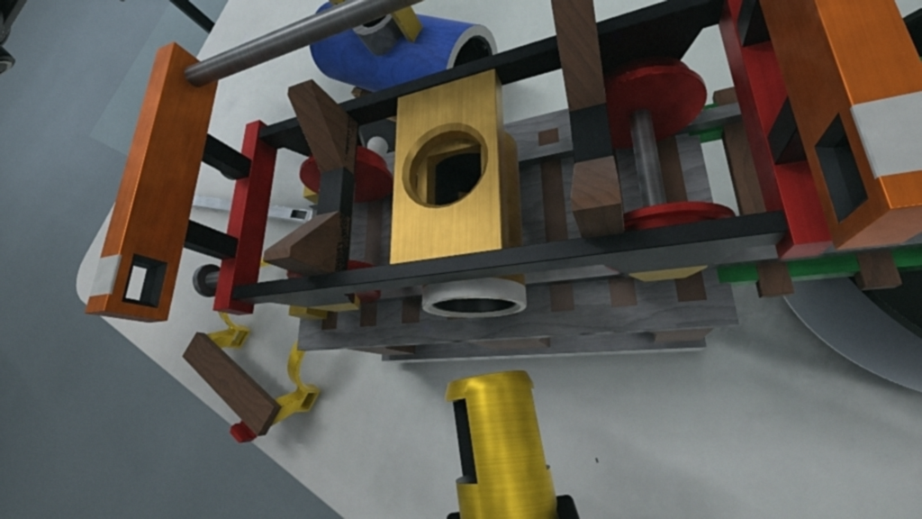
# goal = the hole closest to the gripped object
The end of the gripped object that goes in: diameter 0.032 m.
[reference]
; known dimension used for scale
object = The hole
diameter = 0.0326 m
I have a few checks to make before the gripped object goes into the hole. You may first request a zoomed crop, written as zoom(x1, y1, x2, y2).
zoom(380, 179, 720, 519)
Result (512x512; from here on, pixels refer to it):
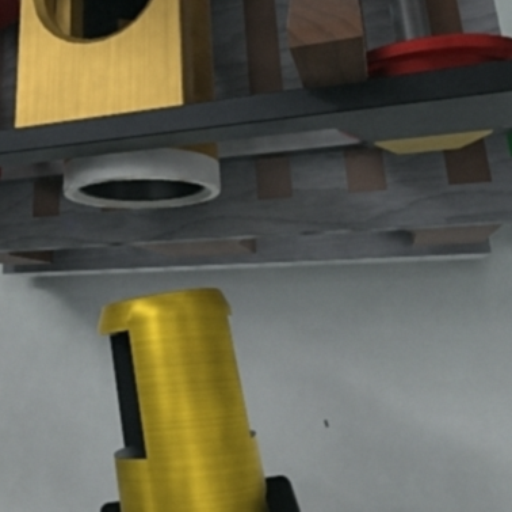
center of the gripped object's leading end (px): (161, 298)
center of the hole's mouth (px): (141, 193)
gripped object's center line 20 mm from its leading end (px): (175, 387)
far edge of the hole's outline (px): (142, 204)
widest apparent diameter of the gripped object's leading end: 123 px
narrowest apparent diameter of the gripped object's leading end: 9 px
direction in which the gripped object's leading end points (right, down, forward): [-0.15, -0.93, 0.34]
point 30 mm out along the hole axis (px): (144, 313)
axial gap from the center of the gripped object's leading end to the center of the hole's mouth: 26.6 mm
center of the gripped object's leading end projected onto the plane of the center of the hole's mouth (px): (157, 189)
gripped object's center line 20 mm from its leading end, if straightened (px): (163, 388)

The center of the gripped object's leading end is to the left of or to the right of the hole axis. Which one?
right

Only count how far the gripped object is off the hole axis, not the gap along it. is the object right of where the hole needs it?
yes

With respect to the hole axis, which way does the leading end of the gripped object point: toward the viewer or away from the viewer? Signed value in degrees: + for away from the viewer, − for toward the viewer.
3

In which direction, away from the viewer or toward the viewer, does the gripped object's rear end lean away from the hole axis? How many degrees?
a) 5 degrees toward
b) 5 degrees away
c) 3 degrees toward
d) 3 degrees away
c

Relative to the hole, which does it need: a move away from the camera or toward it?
away

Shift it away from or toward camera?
Away
